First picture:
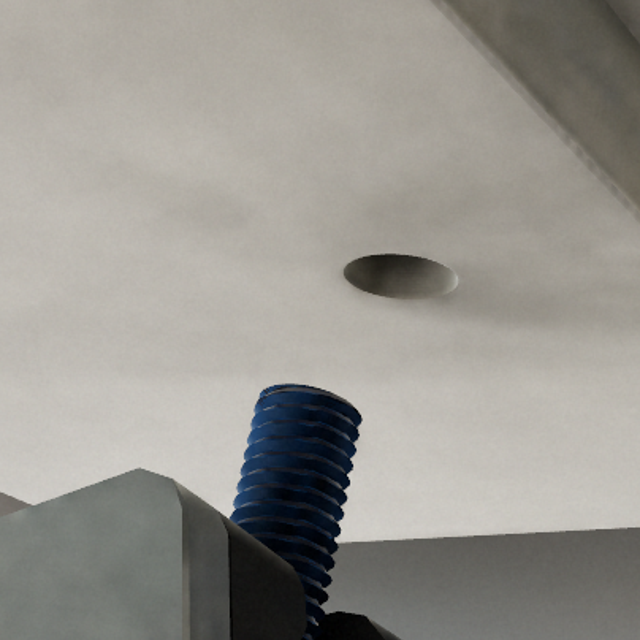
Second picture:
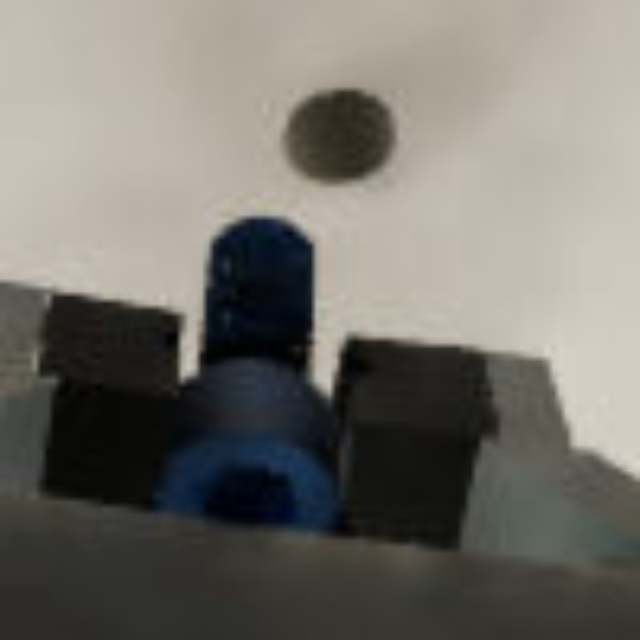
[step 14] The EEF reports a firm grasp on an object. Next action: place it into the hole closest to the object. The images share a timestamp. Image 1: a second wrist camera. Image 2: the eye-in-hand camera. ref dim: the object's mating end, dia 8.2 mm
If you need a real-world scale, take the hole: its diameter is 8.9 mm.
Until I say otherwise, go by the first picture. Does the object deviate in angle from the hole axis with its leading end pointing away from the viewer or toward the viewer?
Away
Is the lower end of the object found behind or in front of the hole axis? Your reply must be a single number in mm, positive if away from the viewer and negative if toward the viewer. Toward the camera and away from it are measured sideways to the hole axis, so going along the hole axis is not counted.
-4.5
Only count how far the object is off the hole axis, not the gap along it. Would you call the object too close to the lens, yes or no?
Yes
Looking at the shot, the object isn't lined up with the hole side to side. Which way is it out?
Left
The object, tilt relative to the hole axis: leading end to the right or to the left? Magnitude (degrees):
Right, 5 deg
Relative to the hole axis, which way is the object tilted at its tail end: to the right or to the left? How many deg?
Left, 5 deg
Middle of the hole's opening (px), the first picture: x=400, y=279
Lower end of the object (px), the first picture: x=310, y=405
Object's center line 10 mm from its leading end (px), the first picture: x=284, y=528
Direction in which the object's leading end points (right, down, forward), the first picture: [0.17, -0.86, 0.47]
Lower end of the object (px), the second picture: x=261, y=254
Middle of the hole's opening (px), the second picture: x=340, y=138
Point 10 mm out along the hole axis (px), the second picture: x=354, y=210
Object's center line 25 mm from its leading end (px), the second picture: x=245, y=471
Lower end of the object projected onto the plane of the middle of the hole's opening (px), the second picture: x=248, y=158
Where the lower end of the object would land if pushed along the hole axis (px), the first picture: x=327, y=250
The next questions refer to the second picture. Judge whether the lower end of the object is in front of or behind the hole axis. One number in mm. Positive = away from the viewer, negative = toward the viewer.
0.5
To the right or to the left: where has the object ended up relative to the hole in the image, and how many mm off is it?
To the left, 7.6 mm
